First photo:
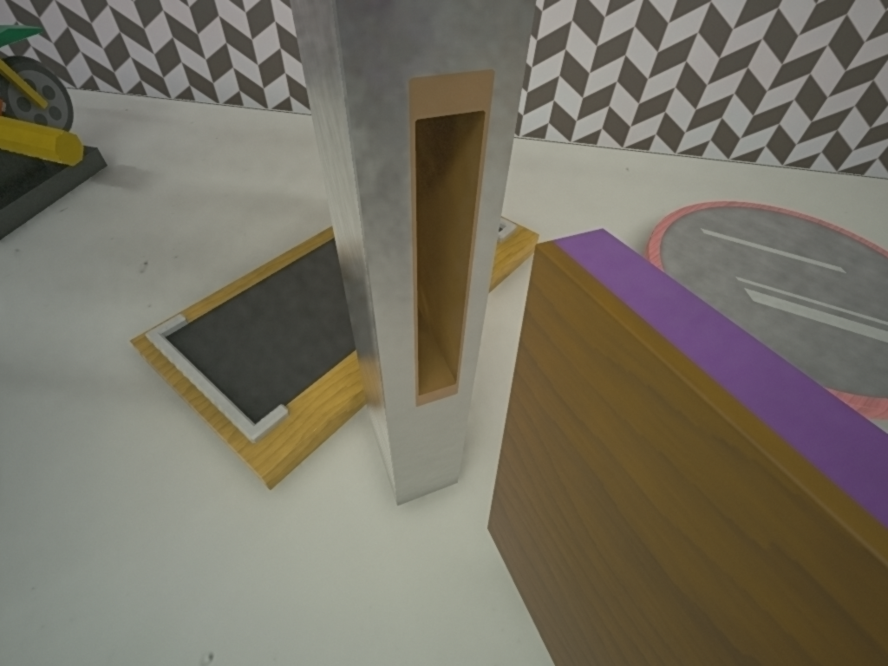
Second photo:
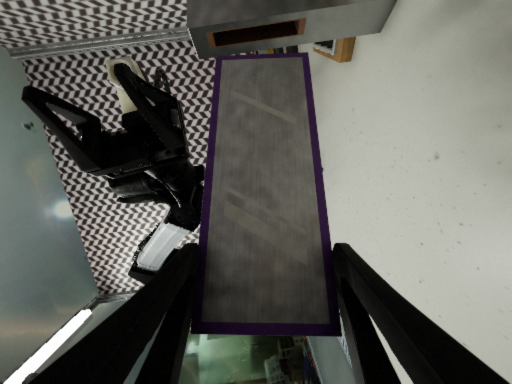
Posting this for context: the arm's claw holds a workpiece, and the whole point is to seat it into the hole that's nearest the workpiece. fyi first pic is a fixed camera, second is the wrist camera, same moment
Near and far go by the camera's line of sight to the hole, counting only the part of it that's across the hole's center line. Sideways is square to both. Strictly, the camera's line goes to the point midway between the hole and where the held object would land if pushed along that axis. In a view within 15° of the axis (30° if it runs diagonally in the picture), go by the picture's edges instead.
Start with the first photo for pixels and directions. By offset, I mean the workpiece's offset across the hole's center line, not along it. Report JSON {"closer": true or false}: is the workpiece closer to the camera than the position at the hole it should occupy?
{"closer": false}
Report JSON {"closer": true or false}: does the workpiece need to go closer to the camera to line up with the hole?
{"closer": true}
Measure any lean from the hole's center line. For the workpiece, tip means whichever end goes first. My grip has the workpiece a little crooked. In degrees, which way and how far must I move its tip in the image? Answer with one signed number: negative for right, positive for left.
-4°
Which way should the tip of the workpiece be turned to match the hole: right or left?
Right
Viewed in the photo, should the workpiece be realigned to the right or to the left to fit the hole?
Left
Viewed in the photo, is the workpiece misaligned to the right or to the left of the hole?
Right
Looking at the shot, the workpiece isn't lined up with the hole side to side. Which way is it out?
Right
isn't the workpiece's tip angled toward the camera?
no
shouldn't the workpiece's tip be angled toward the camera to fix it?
yes
